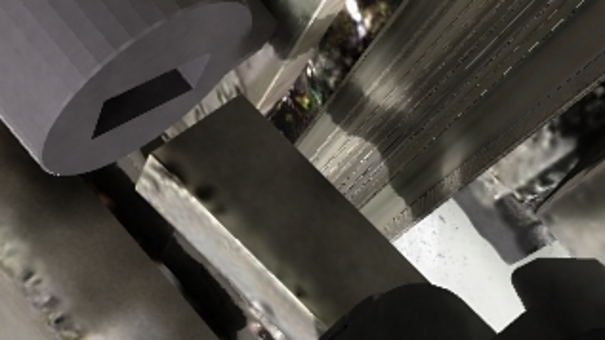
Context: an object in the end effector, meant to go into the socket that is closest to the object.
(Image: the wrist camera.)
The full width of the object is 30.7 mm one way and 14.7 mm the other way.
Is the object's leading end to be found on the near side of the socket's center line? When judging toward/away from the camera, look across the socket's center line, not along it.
Yes

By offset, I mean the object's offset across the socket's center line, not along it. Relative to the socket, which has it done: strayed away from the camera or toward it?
toward

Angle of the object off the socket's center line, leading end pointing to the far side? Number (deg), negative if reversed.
0

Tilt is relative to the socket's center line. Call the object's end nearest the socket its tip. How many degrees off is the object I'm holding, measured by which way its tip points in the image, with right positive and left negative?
-6°

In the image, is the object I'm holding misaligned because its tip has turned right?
No

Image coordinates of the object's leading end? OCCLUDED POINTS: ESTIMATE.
[188, 138]

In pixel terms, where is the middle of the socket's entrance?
[153, 94]

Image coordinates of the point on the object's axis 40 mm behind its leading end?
[312, 261]

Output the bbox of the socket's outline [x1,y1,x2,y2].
[90, 50, 214, 140]

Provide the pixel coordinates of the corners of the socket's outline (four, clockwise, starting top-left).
[103, 101], [214, 50], [194, 88], [90, 140]

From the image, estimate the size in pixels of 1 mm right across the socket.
4.2

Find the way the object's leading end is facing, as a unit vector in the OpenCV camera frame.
[-0.71, -0.70, -0.04]

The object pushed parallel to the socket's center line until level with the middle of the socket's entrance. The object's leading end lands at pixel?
[147, 88]
